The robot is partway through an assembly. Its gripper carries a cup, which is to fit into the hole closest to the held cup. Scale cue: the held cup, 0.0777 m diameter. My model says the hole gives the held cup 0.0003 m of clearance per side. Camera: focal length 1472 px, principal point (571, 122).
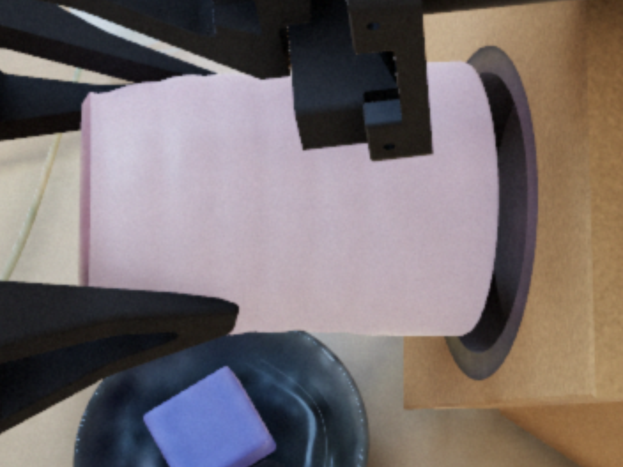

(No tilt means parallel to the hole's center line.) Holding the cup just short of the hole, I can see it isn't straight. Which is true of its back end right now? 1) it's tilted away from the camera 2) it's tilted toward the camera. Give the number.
1
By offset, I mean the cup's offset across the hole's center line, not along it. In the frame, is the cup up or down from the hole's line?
It's up from the line in the frame.
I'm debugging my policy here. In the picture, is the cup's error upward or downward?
Upward
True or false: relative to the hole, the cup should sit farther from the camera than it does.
False
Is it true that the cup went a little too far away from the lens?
Yes
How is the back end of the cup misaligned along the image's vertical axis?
Tilted down
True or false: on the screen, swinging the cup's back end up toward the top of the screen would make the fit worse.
False
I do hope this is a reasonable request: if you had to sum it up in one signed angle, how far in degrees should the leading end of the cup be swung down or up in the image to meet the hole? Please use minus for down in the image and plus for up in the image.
-2°
